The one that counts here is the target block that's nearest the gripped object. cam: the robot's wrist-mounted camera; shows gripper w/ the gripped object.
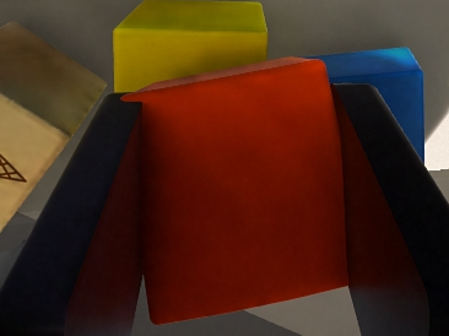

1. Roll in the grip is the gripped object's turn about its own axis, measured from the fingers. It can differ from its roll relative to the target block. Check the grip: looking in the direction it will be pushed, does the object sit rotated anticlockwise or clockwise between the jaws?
It sits rotated anticlockwise between the jaws.
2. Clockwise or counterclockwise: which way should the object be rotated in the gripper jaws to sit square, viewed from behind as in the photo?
Clockwise
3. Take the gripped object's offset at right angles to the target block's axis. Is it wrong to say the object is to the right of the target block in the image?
No
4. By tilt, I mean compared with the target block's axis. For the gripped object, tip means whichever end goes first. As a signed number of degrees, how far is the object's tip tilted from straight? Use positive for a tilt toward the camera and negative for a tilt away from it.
-21°
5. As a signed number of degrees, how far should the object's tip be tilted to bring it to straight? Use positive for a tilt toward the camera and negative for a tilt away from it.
+21°
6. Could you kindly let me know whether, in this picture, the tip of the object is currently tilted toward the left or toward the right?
The tip is tilted toward the right.
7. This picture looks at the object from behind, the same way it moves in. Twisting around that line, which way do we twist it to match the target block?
Clockwise.
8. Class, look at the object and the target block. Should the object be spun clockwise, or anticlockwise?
clockwise
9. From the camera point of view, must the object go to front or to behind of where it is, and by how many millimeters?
To front, 4.8 mm
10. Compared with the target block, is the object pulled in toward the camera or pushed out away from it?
Pushed out
